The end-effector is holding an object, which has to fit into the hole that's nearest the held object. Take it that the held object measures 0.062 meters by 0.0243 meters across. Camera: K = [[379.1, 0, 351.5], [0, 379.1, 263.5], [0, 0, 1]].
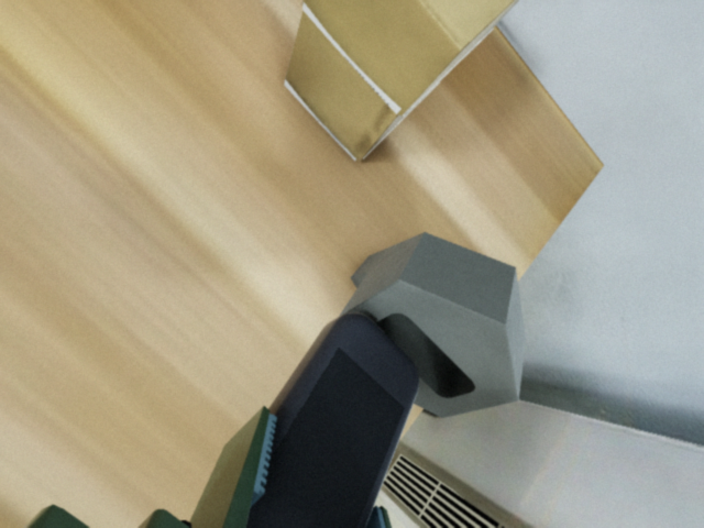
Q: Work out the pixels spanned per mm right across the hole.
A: 1.8

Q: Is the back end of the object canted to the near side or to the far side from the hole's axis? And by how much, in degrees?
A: Far side, 4.3°

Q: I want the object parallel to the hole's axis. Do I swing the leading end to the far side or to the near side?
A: Far side

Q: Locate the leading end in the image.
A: (380,340)

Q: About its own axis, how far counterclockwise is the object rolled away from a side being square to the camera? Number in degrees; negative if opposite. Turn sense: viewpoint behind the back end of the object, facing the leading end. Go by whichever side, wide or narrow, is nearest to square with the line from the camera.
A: -25.1

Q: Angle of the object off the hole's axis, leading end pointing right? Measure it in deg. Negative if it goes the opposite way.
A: 0.8

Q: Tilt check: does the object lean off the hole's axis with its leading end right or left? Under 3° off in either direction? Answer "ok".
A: ok

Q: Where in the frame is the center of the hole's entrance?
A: (423,357)

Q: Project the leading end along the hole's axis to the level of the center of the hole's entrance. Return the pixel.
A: (382,335)

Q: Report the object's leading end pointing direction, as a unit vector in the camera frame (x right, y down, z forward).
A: [0.44, -0.61, 0.67]

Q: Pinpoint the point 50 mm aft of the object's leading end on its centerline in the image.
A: (341,415)

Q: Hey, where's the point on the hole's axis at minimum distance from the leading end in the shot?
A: (421,362)

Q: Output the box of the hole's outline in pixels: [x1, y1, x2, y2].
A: [367, 309, 481, 400]

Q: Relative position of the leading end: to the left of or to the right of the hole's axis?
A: Left

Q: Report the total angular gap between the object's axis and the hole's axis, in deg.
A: 4.4°
